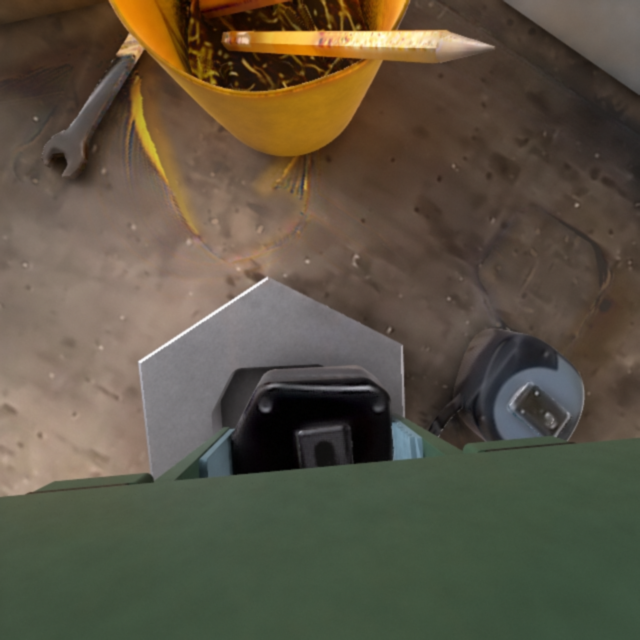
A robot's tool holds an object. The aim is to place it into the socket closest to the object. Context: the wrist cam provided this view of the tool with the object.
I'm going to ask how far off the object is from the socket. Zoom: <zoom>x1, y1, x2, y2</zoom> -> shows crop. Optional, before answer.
<zoom>180, 250, 520, 590</zoom>
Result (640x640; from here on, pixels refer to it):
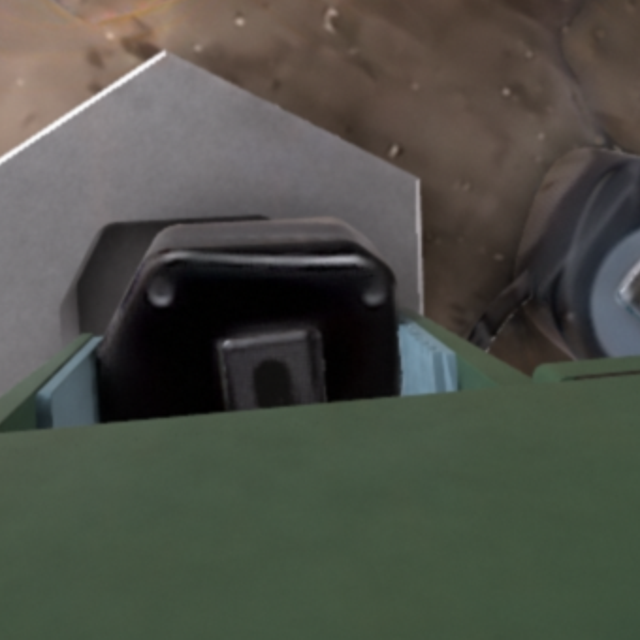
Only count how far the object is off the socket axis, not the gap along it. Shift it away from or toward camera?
Away
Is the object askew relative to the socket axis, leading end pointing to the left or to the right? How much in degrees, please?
0.1° right
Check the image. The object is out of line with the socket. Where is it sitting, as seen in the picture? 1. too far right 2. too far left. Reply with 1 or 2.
1
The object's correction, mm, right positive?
-19.1 mm
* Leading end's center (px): [249, 340]
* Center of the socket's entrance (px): [184, 332]
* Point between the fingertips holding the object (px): [249, 367]
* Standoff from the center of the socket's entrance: 15.3 mm
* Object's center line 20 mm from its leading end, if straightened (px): [251, 376]
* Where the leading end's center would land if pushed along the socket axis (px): [247, 319]
